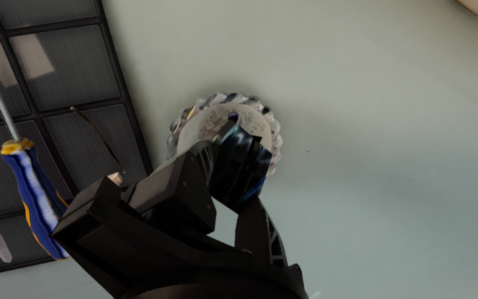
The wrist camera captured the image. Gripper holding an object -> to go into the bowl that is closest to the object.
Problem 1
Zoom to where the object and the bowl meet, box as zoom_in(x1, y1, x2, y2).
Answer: zoom_in(150, 60, 340, 250)
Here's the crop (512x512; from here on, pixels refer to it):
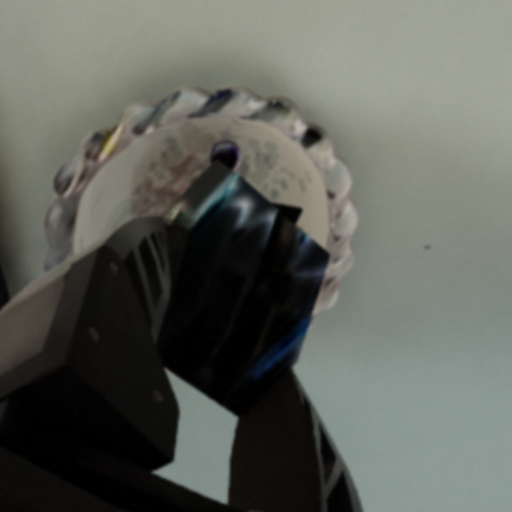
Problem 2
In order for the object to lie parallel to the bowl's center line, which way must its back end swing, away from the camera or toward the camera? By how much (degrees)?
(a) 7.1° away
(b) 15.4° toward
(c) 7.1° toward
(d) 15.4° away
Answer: a
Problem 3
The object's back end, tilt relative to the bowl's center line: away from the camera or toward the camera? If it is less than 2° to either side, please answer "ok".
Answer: toward
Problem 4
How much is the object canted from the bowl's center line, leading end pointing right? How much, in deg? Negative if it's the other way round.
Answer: -13.1
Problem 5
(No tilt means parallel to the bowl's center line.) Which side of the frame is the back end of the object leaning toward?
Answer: Right
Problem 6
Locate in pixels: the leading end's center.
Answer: [218, 278]
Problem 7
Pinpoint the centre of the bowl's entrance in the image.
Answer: [205, 243]
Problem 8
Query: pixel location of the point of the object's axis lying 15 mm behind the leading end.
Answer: [238, 297]
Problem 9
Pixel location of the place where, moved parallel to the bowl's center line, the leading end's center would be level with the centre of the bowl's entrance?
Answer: [208, 243]
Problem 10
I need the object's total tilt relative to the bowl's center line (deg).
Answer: 14.9°
